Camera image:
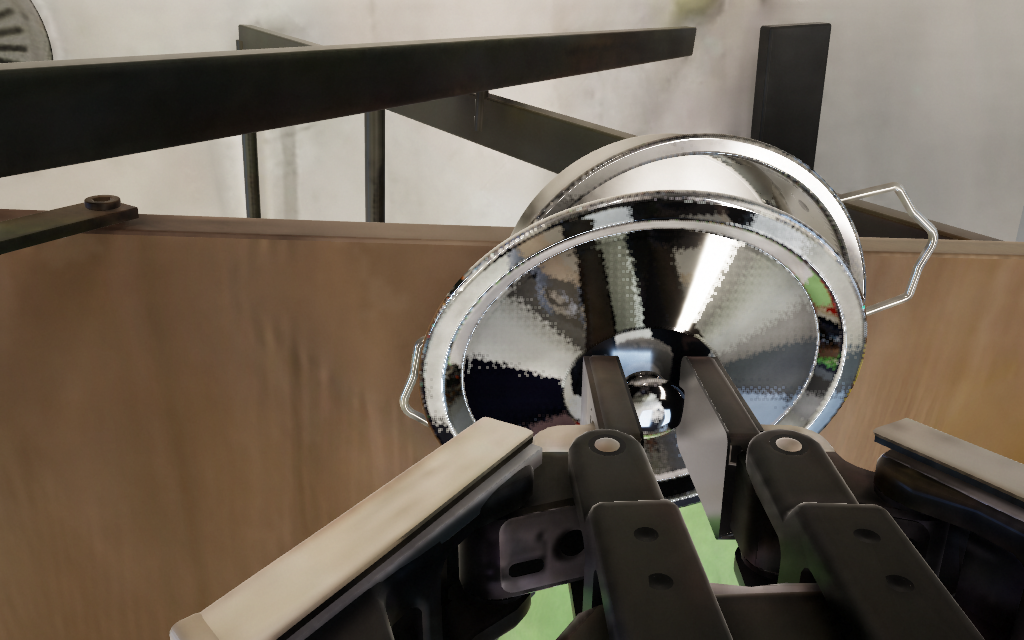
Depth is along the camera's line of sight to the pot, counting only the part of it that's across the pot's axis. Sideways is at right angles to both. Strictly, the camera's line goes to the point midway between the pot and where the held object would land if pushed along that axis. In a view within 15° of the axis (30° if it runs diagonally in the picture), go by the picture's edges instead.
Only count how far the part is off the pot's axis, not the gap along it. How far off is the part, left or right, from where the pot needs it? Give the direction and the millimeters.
14.6 mm left
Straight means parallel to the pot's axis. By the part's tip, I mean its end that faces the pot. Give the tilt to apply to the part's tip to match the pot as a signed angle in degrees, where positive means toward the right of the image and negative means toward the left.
-14°
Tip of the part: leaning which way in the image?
Right
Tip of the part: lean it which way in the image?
Left
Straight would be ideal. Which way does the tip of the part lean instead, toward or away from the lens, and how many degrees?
Toward the lens, 11°
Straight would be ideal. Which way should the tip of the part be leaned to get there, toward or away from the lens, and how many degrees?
Away from the lens, 11°
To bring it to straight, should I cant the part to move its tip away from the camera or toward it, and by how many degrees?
Tip away from the camera, 11°
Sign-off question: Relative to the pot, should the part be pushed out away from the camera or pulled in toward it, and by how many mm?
Out away from the camera, 11.5 mm
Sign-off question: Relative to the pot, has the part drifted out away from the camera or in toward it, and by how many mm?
In toward the camera, 11.5 mm
